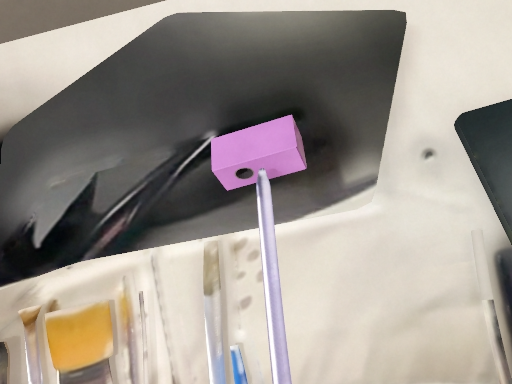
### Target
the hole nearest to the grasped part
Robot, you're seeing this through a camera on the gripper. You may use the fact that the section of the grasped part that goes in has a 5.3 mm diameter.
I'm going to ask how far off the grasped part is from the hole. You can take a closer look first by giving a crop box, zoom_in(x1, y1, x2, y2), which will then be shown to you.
zoom_in(190, 130, 320, 260)
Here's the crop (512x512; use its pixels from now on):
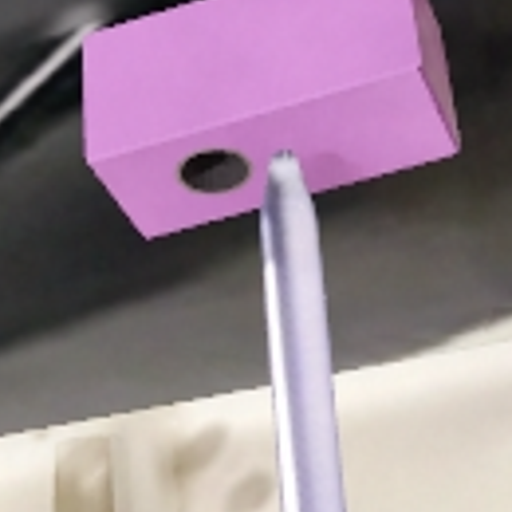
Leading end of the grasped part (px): x=283, y=157
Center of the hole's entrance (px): x=214, y=171
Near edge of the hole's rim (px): x=211, y=150
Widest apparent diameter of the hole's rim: 69 px
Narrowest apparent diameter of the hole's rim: 41 px
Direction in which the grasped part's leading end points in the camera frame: [-0.07, -0.83, 0.55]
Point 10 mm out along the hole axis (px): x=221, y=256
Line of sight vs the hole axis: 53°
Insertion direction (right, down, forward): [-0.08, -0.82, 0.56]
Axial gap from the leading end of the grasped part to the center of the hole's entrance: 3.9 mm
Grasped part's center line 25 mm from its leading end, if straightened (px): x=307, y=390
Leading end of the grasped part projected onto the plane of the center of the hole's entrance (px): x=279, y=124

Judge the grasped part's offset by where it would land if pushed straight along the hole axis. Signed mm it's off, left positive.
-6.6 mm

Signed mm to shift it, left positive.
6.6 mm

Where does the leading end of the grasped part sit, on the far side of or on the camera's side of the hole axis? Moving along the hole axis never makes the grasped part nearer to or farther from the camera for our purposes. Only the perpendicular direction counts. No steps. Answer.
Camera's side
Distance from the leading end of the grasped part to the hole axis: 9.3 mm
